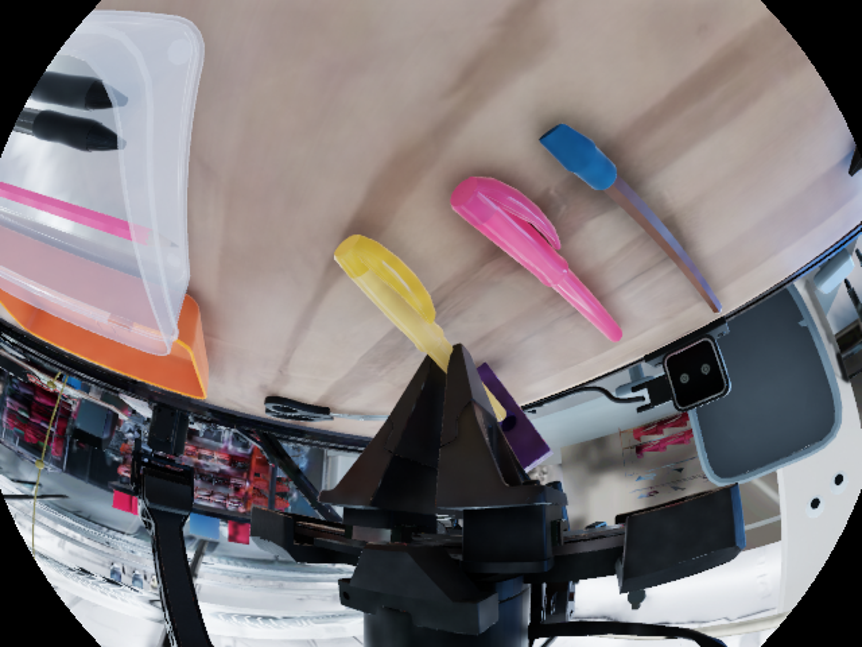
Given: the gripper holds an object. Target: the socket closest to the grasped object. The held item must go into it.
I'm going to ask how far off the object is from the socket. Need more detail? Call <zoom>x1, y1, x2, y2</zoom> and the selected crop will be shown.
<zoom>420, 340, 560, 480</zoom>
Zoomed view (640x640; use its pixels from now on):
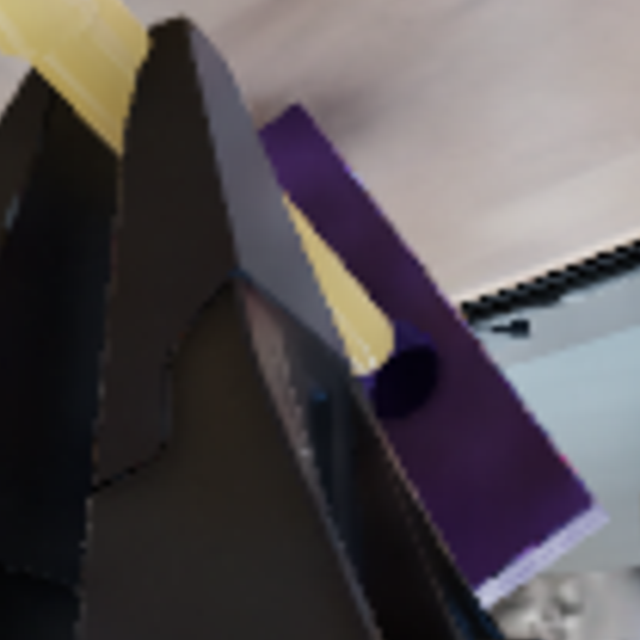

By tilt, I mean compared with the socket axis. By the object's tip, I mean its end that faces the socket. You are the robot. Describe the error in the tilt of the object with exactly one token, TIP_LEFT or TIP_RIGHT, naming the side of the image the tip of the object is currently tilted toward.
TIP_RIGHT

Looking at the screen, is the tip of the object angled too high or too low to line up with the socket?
Too low

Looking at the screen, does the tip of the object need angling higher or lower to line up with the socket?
Higher

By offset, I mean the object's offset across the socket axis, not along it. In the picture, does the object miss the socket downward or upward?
It misses upward in the picture.
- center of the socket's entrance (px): [389, 370]
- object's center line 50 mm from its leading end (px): [203, 171]
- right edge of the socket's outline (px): [439, 362]
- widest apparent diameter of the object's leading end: 70 px
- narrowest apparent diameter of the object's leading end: 59 px
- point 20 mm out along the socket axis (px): [351, 339]
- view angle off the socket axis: 17°

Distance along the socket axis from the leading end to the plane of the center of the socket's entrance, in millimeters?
Can't tell exactly at this size: probably 0 to 15 mm. A closer look would help.
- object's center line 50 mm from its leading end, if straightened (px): [240, 245]
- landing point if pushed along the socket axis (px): [374, 355]
